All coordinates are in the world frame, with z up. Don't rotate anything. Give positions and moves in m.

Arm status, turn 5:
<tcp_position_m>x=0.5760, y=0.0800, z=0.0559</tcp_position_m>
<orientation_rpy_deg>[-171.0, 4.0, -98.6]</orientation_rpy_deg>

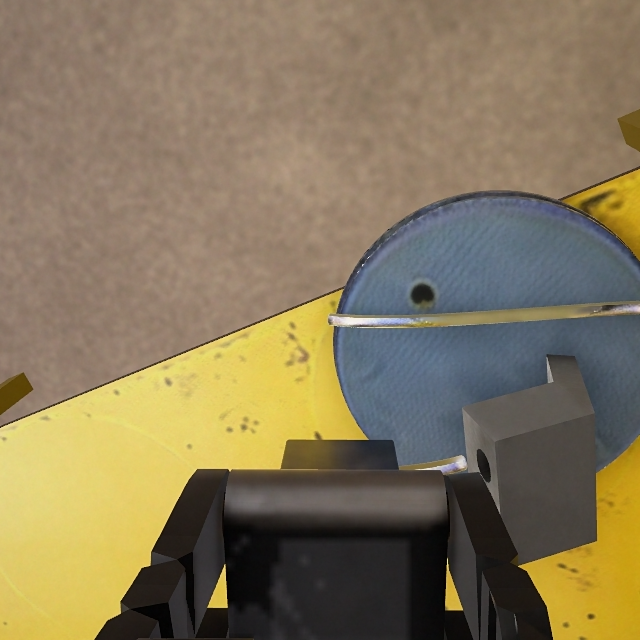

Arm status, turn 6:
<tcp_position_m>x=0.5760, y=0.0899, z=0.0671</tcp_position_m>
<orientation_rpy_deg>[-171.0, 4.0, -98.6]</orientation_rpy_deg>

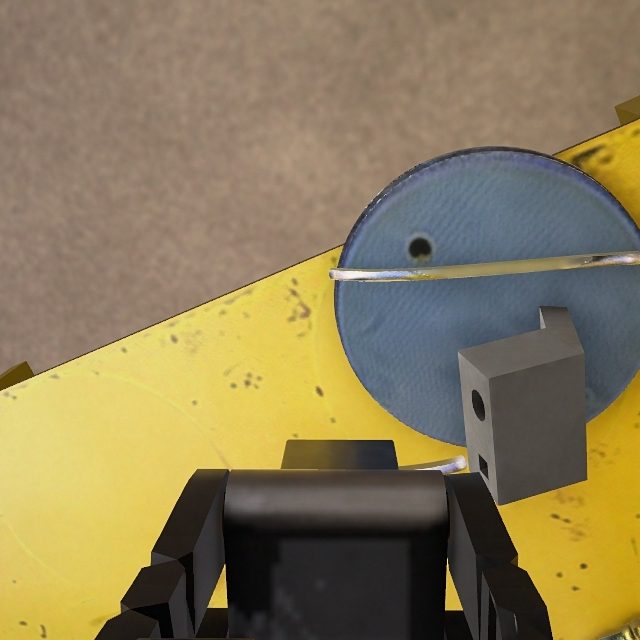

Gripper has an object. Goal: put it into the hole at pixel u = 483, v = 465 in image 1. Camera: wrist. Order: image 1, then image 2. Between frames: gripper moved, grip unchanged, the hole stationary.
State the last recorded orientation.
[-171.0, 4.0, -98.6]
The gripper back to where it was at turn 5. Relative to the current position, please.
x=0.0000, y=-0.0099, z=-0.0112
